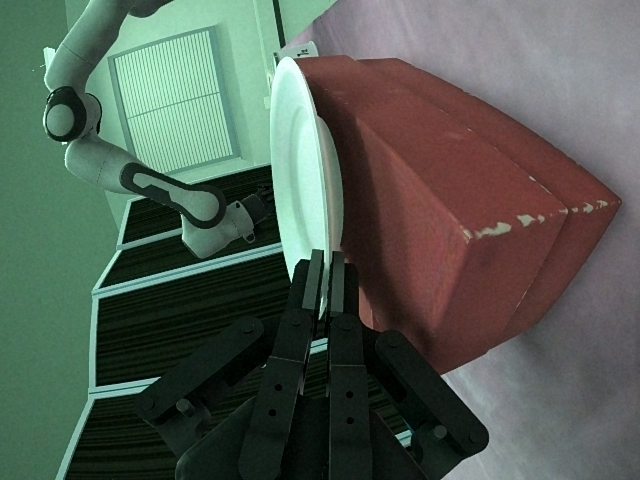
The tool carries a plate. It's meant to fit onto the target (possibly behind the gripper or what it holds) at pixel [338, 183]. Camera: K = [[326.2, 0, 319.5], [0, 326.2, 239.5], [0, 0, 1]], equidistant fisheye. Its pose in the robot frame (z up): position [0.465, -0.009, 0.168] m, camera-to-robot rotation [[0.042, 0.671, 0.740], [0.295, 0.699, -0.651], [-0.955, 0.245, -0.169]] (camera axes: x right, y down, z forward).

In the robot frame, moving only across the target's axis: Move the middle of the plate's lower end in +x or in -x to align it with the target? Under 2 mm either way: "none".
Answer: -x

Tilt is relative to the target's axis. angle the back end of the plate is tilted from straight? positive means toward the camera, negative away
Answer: +3°

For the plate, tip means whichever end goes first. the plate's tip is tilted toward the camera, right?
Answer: no

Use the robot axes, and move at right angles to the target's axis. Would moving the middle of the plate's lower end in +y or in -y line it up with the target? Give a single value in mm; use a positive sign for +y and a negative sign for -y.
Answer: 12.1

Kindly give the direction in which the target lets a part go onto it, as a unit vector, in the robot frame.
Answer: [0.00, 0.00, -1.00]

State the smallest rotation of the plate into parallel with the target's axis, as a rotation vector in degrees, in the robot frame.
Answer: [-2, 7, 0]

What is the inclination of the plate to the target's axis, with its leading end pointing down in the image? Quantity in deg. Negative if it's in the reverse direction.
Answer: 7

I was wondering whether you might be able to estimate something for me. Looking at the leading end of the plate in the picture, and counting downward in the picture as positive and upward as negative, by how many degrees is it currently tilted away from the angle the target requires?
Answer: +7°

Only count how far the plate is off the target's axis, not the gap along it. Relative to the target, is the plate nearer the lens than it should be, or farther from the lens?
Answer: Farther

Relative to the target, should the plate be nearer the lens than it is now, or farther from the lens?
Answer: Nearer
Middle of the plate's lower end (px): (319, 187)
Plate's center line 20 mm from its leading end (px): (291, 190)
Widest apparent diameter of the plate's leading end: 144 px
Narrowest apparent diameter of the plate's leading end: 38 px
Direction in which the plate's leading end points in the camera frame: [0.96, -0.14, 0.23]
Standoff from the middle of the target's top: 9.3 mm
